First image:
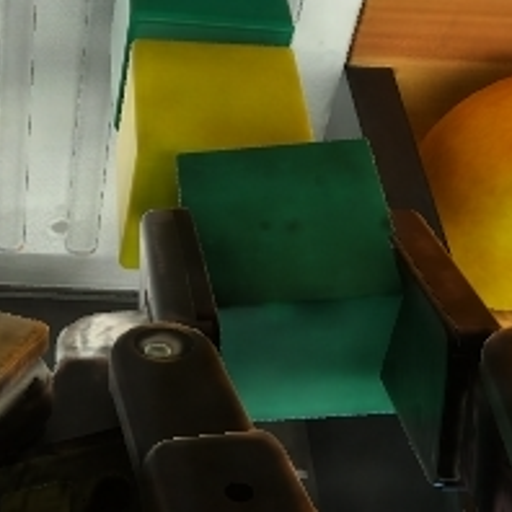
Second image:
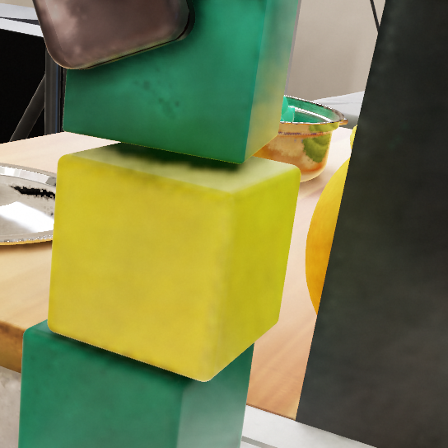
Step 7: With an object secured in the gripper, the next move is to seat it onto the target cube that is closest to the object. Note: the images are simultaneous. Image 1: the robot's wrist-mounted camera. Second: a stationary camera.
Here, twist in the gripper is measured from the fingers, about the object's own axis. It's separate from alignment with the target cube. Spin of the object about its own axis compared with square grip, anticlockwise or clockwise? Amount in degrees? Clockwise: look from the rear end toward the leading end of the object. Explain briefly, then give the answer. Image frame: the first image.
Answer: Across its leading end, its midline runs from (180, 214) to (363, 199)
Square in the fingers, that would run from (180, 207) to (362, 206)
So it's rolled about 7° anticlockwise
Final answer: 7 degrees anticlockwise

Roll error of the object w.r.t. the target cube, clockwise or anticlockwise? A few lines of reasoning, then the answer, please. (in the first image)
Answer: Across its leading end, its midline runs from (180, 214) to (363, 199)
Matched to the target cube, that would run from (181, 202) to (361, 211)
So it's rolled about 11° anticlockwise
Final answer: Anticlockwise

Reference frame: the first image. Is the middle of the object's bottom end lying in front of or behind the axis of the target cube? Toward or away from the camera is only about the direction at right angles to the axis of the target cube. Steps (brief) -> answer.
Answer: The first image: leading end at (271, 207), target cube at (214, 222)
The second image: leading end at (178, 134), target cube at (187, 158)
Let g be the gap along the axis, d the offset away from the first image's camera, and s the offset to the right in the first image
s ≈ 9.5 mm
In the first image it looks -1.4 mm out along the axis: 0.76 g + 0.64 d - 0.02 s = -1.4
In the second image it looks -2.1 mm across the axis (right is positive): 0.98 d + 0.19 s = -2.1
Solving: g = 1.8 mm, d = -4.0 mm
Final answer: In front

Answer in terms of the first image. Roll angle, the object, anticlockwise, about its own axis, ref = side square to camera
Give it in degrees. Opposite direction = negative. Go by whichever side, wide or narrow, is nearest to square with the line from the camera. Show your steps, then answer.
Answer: Across its leading end, its midline runs from (180, 214) to (363, 199)
Square to the camera, that would run from (182, 220) to (363, 193)
So it's rolled about 6° clockwise
Final answer: -6
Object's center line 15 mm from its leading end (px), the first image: (285, 282)
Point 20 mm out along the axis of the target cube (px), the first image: (227, 323)
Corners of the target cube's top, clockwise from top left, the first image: (137, 155), (320, 165), (284, 281), (118, 273)
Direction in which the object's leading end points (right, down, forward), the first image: [0.01, -0.65, 0.76]
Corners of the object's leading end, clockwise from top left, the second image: (60, 131), (126, 109), (278, 136), (242, 165)
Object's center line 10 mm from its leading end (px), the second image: (185, 74)
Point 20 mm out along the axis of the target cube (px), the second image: (203, 29)
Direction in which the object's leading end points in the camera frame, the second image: [-0.14, 0.95, 0.30]
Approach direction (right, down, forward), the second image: [-0.14, 0.94, 0.30]
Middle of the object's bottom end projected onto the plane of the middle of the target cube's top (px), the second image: (176, 144)
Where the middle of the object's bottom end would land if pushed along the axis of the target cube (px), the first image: (270, 198)
